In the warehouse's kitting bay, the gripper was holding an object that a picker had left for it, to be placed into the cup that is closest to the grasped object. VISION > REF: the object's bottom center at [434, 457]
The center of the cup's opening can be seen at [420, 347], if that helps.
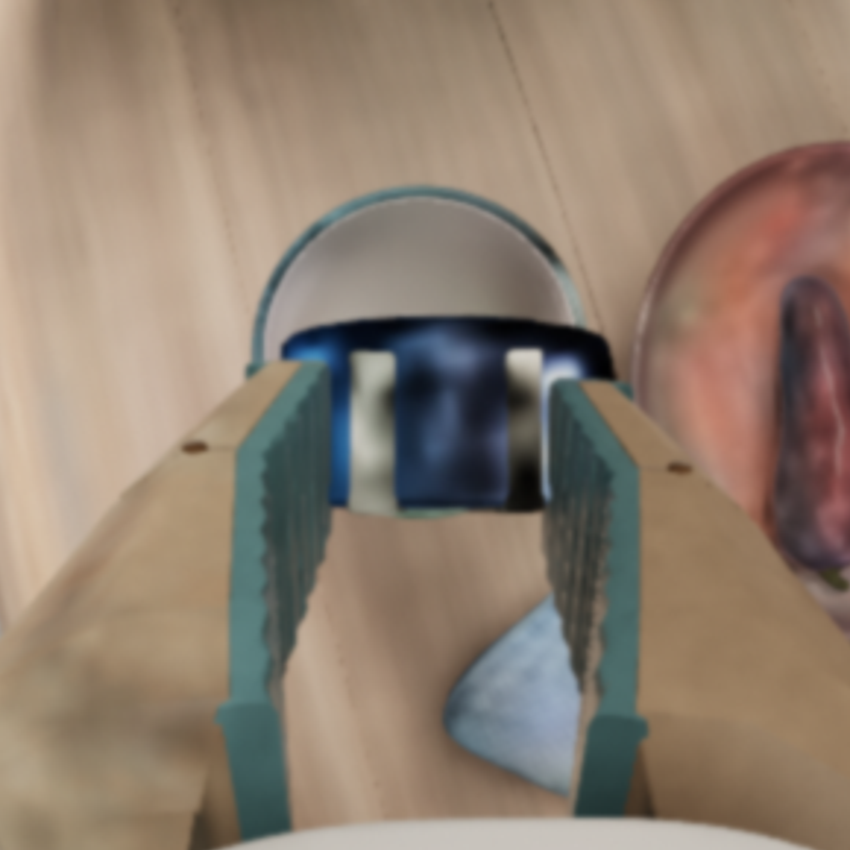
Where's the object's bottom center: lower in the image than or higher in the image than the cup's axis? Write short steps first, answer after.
Bottom at [434, 457], cup at [420, 347]
Gap along the axis ≈ 9.8 mm
Pushed straight in, it lands at [434, 458]
Its miss has a component of 110.9 px down in the image
Scale that way ≈ 3.27 px/mm
Offset = 110.9 / 3.27 = 33.9 mm
=> lower

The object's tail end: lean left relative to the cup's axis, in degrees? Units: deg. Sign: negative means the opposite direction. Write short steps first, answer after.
Bottom at [434, 457]
50 mm back along its center line: [437, 446]
If it were straight, that would be at [441, 448]
The difference has a component of 3.5 px left
At about 4.08 px/mm, that's 3.5 / 4.08 = 0.9 mm
Its tail end leans asin(0.9 / 50) = 1° that way, so its bottom points right
=> 1

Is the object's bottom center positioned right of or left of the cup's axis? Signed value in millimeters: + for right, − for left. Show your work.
Bottom at [434, 457], cup at [420, 347]
Gap along the axis ≈ 9.8 mm
Pushed straight in, it lands at [434, 458]
Its miss has a component of 12.4 px right
Scale that way ≈ 3.29 px/mm
Offset = 12.4 / 3.29 = 3.8 mm
=> 3.8
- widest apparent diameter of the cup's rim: 319 px
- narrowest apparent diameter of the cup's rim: 311 px
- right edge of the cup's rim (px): [580, 345]
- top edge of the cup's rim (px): [418, 193]
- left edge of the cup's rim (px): [260, 348]
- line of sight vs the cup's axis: 8°
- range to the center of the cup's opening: 32.0 cm
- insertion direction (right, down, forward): [0.04, 0.25, 0.97]
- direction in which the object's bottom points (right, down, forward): [0.06, 0.26, 0.96]
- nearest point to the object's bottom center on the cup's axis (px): [421, 342]
